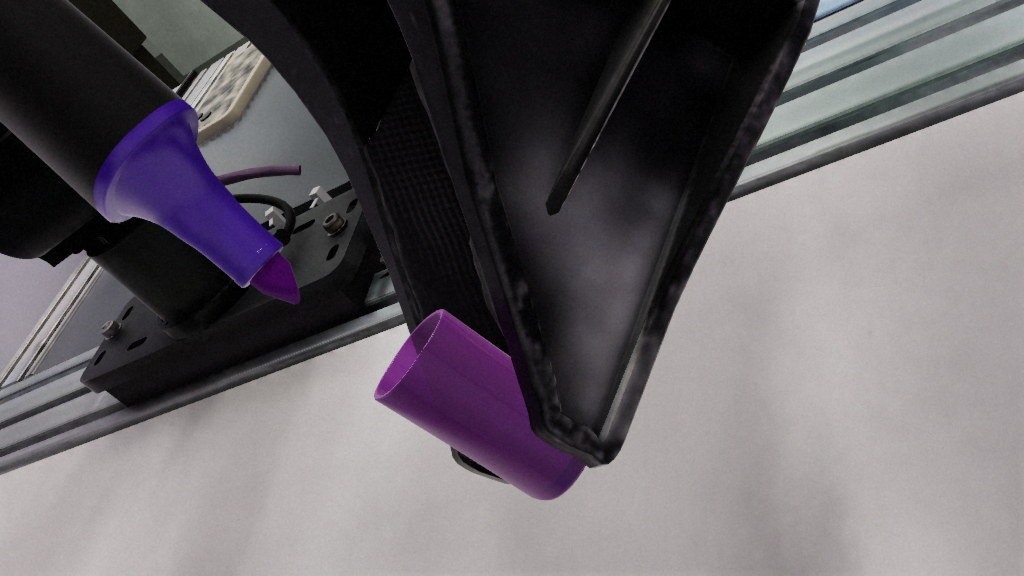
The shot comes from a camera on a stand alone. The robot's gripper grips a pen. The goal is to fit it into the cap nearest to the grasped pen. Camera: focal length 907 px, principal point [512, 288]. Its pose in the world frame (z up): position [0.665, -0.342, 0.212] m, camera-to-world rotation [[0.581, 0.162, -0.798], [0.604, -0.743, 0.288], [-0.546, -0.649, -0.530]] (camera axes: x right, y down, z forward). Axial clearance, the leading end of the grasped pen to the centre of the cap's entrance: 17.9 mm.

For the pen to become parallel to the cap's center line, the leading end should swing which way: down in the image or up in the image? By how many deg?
up, 8°

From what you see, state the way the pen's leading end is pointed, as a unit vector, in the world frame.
[0.43, -0.02, -0.90]

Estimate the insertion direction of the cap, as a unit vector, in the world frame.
[0.43, 0.12, -0.90]

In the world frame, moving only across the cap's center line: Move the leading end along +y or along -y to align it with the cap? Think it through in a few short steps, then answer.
Move down in the image ≈ -1.9 mm, along [-0.08, -0.98, -0.17]
Move farther from the camera ≈ 13.8 mm, along [-0.90, 0.14, -0.41]
y: -1.9 × -0.98 + 13.8 × 0.14 = 3.8 mm
=> +y

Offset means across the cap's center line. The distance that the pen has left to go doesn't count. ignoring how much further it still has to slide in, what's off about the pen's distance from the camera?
it's too close

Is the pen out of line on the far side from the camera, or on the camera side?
On the camera side, 13.8 mm.

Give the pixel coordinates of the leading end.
[300, 300]

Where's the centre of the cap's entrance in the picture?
[407, 354]

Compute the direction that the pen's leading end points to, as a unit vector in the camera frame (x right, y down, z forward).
[0.73, 0.67, 0.13]

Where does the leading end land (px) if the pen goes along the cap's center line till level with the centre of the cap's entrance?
[408, 371]

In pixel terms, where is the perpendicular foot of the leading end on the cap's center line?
[309, 290]
